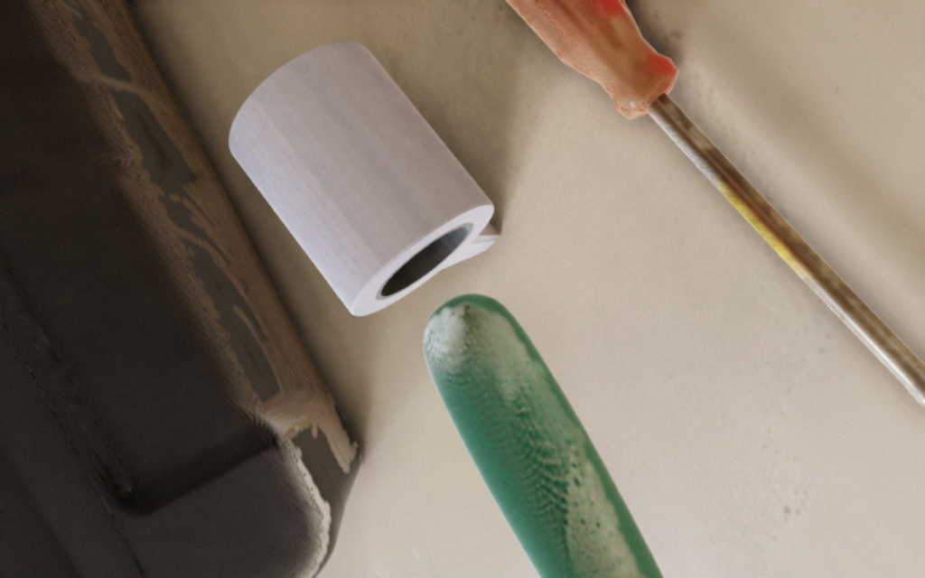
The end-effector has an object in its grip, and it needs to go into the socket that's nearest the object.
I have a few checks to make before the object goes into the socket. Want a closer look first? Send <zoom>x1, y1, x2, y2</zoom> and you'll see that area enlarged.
<zoom>210, 38, 750, 578</zoom>
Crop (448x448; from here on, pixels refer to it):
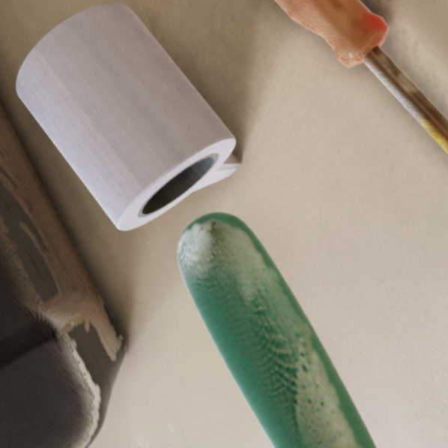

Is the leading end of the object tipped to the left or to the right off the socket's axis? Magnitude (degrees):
8 degrees right

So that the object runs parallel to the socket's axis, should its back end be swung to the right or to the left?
Right

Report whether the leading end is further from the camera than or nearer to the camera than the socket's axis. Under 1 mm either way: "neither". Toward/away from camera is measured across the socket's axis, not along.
Nearer

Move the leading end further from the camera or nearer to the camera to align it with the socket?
Further

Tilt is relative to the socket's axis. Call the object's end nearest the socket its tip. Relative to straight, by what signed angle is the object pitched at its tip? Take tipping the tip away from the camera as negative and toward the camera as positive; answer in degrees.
-8°

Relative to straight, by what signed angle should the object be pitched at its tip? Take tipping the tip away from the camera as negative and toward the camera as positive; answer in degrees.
+8°

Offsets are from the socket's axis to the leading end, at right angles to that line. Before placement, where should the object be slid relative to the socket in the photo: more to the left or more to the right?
It should be slid more to the right.

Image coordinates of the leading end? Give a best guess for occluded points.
(198, 219)

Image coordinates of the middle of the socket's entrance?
(178, 186)

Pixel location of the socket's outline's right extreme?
(214, 158)

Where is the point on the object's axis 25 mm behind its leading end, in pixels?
(248, 307)

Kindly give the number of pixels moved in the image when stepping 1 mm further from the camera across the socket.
0.7

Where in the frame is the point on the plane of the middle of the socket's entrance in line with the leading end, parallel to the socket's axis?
(167, 179)

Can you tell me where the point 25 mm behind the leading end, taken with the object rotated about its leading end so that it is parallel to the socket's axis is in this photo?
(260, 299)
